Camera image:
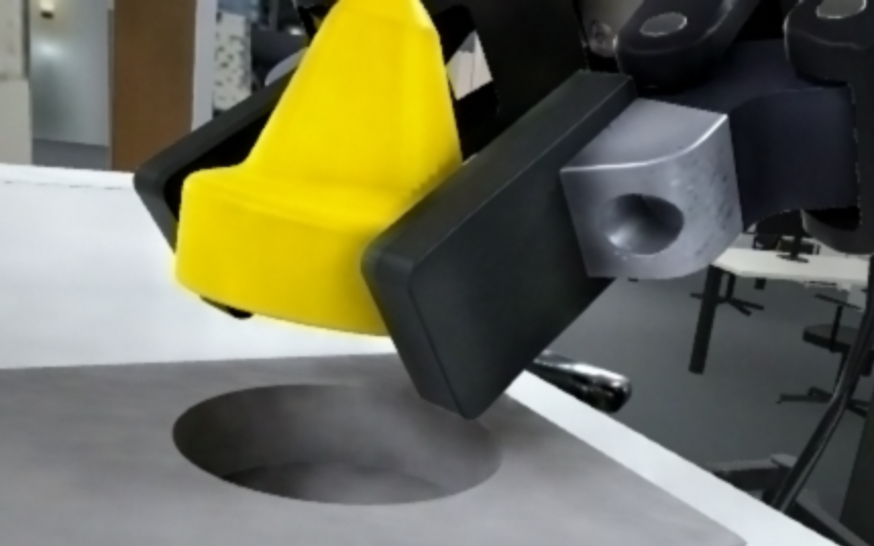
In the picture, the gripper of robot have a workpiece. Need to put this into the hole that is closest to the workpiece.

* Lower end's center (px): (345, 299)
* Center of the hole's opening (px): (344, 436)
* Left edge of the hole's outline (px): (174, 423)
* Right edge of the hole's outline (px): (502, 448)
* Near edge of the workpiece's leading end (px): (341, 332)
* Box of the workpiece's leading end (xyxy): [173, 263, 501, 341]
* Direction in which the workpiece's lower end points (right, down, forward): [-0.20, 0.95, 0.24]
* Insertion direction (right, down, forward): [-0.16, 0.94, 0.31]
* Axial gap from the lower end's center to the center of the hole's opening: 17.4 mm
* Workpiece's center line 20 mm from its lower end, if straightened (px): (360, 129)
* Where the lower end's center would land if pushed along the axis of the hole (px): (333, 433)

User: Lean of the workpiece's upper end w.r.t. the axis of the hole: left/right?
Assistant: Right

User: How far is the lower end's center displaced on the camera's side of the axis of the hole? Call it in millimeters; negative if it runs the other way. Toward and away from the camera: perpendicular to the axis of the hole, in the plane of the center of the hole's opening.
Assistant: -0.9

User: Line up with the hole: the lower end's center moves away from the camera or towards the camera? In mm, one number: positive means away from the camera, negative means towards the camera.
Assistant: -0.9

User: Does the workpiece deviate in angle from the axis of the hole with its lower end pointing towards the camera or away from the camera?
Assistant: Towards
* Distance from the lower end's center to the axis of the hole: 1.7 mm
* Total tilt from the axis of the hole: 5 degrees
